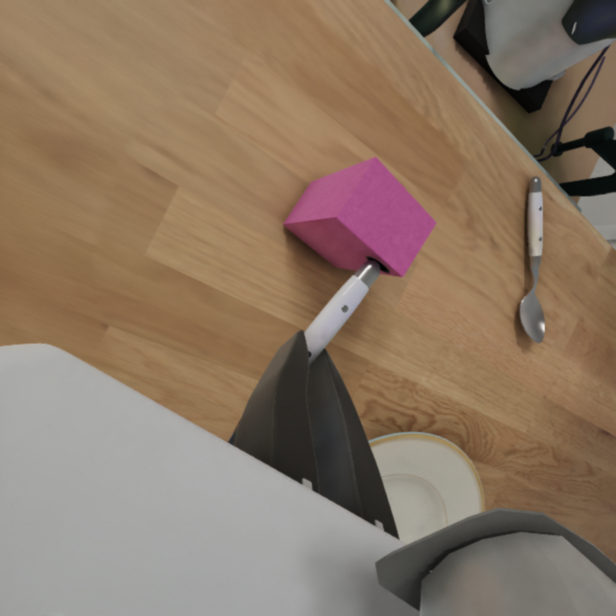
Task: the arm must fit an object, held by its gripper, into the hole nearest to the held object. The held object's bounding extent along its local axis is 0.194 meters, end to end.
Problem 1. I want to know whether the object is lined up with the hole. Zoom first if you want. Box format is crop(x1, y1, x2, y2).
crop(300, 230, 420, 350)
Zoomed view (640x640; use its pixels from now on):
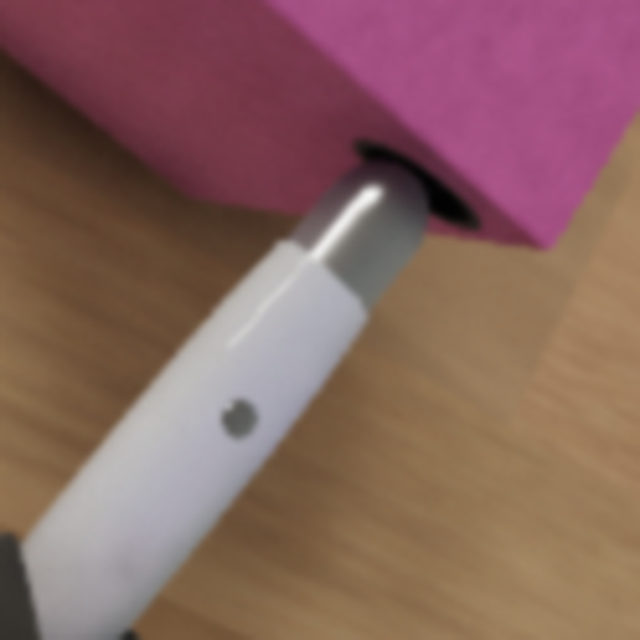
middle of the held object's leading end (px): (410, 173)
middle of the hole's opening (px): (416, 185)
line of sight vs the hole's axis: 73°
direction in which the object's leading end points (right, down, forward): [0.63, -0.77, 0.10]
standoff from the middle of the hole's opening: 1.4 mm
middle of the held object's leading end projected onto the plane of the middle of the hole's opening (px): (416, 163)
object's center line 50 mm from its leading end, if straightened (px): (165, 560)
